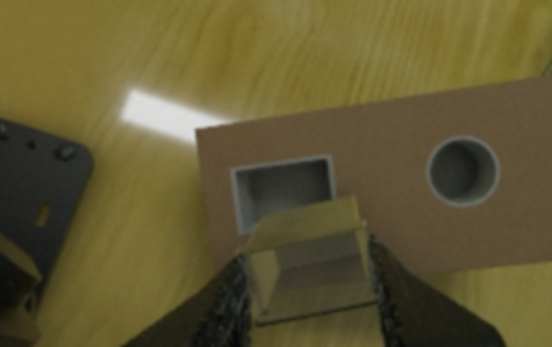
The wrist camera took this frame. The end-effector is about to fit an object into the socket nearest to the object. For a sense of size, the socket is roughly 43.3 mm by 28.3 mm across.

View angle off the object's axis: 16 deg
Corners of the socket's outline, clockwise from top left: [234, 170], [326, 158], [335, 219], [243, 231]
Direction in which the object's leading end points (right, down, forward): [0.12, -0.17, 0.98]
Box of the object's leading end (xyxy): [264, 194, 368, 271]
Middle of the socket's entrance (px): [284, 194]
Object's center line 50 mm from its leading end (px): [310, 272]
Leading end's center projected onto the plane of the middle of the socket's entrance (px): [316, 232]
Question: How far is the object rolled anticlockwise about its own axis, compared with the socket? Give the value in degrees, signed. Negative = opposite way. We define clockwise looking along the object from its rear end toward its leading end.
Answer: 6
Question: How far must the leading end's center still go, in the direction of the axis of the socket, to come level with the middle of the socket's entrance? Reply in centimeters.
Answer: Hard to tell from nearly end-on: probably 0.00 to 2.50 cm. A look from the side would help.
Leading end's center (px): [316, 233]
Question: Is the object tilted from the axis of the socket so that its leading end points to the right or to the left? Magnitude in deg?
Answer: Left, 1 deg
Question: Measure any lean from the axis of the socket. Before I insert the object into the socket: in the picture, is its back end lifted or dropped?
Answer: Dropped
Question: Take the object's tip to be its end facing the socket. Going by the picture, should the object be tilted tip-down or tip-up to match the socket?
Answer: tip-down
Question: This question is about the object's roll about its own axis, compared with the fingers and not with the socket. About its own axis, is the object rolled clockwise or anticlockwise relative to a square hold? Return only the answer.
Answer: Anticlockwise
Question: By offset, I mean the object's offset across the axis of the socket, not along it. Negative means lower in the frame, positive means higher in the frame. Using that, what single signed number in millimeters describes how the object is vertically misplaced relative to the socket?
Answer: -17.0 mm
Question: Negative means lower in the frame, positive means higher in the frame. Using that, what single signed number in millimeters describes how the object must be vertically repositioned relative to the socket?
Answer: +17.0 mm
